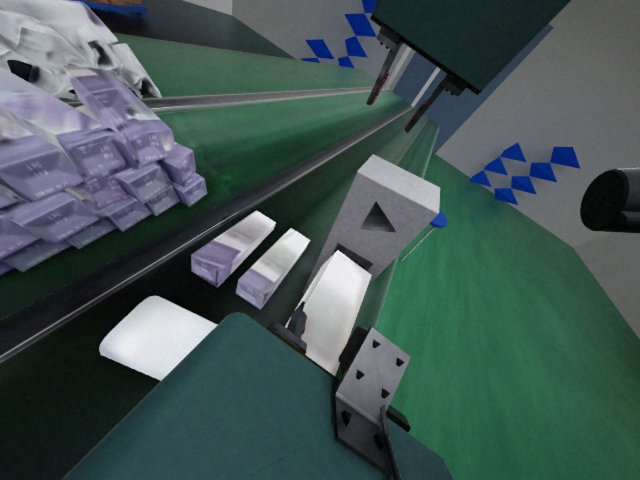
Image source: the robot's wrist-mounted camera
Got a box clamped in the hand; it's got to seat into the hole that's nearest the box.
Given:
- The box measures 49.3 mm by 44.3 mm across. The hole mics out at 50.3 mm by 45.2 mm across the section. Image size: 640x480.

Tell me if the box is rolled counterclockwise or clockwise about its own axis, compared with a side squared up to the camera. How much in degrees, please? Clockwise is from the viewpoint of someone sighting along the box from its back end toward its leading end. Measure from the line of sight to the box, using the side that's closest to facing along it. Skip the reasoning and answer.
Clockwise, 16 degrees

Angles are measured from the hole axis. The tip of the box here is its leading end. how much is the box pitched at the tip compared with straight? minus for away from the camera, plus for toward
+4°

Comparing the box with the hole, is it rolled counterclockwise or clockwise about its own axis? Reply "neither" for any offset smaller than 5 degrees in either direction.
Clockwise

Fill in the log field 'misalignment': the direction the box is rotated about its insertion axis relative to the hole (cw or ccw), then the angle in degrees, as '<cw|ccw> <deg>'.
cw 11

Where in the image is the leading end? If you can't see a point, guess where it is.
[345, 269]

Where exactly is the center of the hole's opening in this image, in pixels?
[348, 263]

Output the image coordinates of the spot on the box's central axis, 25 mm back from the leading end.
[337, 285]

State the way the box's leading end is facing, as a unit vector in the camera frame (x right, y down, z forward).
[0.45, -0.63, 0.63]

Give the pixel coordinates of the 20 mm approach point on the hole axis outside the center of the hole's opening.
[342, 274]

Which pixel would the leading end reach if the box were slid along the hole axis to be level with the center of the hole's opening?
[349, 261]

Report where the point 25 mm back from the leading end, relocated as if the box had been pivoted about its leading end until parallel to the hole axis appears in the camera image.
[337, 284]
